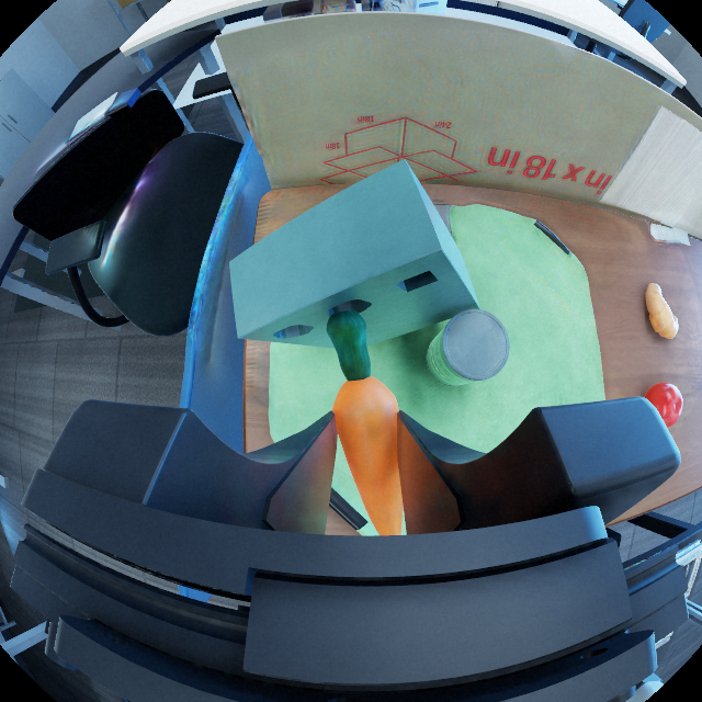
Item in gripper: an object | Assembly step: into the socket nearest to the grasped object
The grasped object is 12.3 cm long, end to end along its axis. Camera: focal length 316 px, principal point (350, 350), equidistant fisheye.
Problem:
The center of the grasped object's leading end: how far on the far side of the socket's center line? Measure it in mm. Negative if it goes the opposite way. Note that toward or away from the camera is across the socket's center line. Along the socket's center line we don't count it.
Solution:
-3.6
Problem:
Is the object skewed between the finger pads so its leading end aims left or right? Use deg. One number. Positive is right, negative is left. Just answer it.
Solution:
-12.6
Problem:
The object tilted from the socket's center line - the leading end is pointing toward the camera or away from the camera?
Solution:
Toward
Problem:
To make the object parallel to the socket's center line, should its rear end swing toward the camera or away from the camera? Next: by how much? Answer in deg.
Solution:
Toward, 12.4°
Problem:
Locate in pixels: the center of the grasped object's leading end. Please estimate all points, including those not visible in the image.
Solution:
(342, 311)
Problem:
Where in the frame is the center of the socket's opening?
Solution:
(349, 308)
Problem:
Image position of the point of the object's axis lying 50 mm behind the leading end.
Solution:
(368, 421)
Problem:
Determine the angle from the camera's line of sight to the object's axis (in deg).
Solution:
84.8°
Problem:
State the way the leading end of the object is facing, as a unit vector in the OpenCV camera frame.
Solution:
[-0.23, -0.97, -0.04]
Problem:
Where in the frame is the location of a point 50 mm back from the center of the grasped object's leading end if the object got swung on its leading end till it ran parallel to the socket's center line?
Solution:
(368, 425)
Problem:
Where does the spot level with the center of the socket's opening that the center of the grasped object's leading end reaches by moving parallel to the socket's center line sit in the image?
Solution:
(341, 308)
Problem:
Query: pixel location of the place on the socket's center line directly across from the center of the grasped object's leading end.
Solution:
(350, 312)
